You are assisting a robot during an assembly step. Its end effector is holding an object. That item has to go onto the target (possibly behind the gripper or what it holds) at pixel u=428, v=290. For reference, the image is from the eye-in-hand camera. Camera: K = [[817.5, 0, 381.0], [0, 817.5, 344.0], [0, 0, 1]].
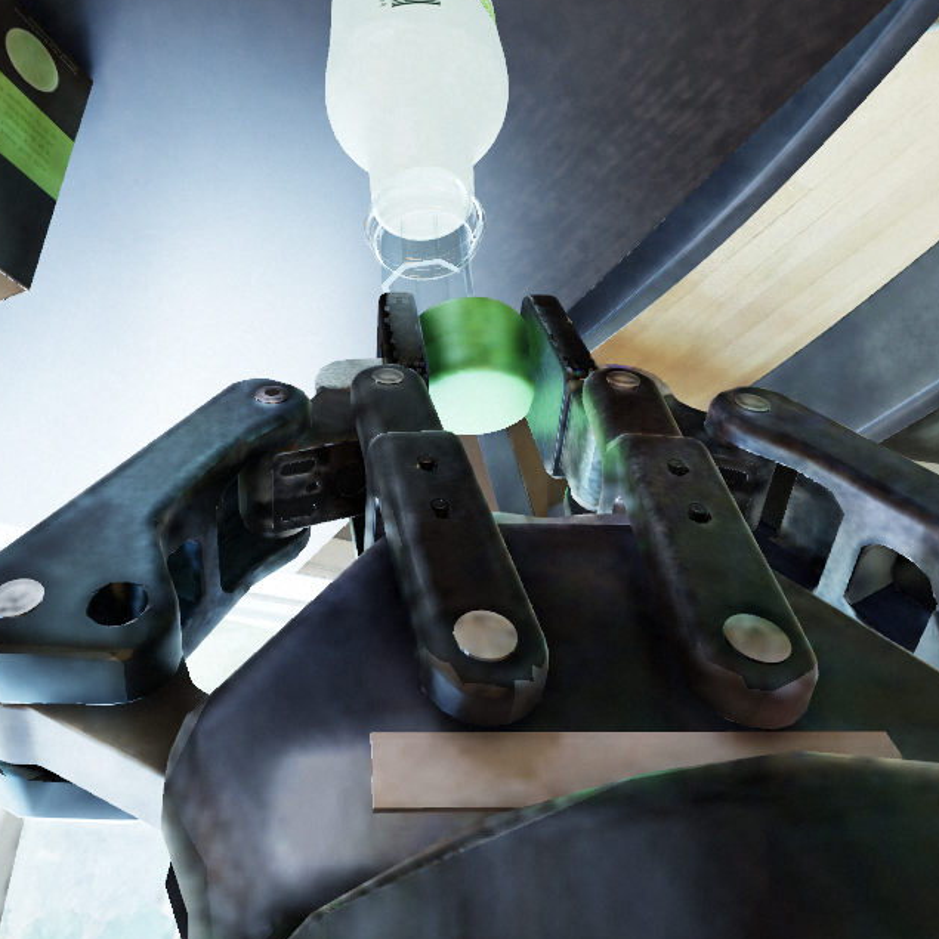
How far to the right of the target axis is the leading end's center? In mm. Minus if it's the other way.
7.4

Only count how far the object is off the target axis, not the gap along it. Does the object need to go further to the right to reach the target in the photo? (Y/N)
N

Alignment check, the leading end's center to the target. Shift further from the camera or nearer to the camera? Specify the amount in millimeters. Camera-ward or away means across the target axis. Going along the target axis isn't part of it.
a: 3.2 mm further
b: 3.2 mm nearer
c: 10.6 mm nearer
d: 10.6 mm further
b

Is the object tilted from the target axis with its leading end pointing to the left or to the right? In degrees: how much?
0°

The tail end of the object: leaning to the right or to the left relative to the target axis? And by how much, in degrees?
0°

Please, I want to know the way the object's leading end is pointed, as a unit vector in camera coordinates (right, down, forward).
[-0.02, -0.79, 0.61]

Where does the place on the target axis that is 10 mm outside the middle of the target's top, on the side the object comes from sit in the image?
x=430, y=326

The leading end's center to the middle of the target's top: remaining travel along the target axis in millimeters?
10.2 mm

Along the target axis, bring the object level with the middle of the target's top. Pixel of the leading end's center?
x=463, y=297
